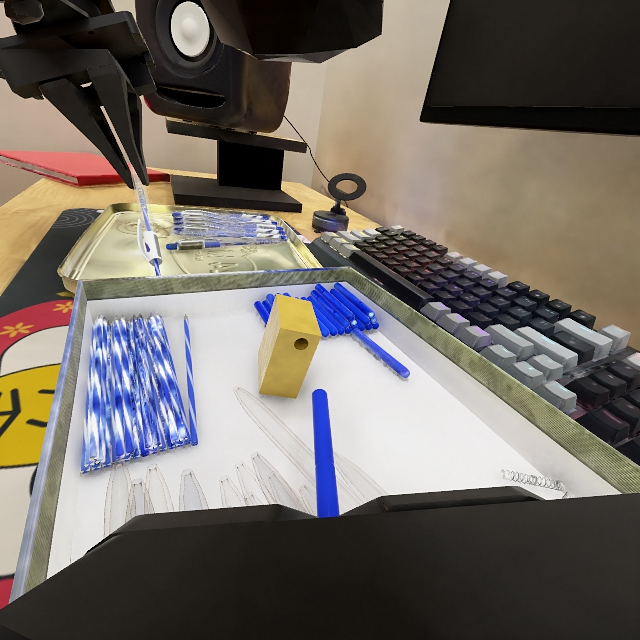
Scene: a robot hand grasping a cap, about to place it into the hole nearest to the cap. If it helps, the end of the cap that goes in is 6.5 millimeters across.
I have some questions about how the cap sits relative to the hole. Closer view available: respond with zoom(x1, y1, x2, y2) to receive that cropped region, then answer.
zoom(240, 310, 380, 450)
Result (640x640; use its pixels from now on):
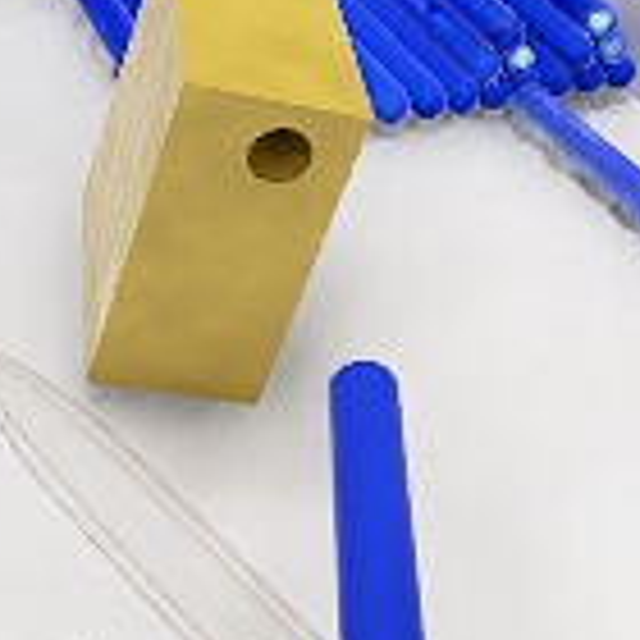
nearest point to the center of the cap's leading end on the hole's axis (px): [326, 374]
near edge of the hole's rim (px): [273, 129]
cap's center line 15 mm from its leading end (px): [372, 512]
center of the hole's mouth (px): [280, 156]
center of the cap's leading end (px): [363, 384]
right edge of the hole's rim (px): [313, 148]
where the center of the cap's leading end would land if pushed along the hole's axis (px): [310, 166]

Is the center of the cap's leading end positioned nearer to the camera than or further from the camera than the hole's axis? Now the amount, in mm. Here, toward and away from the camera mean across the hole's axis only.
2.3 mm further

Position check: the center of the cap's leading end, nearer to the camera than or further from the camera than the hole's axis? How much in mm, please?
2.3 mm further
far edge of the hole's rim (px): [286, 182]
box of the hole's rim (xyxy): [246, 128, 313, 183]
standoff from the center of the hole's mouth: 34.6 mm
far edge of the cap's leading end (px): [368, 410]

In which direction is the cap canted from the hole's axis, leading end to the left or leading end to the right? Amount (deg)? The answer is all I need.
7 degrees right

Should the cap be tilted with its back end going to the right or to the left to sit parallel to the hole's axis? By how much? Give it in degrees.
7 degrees right
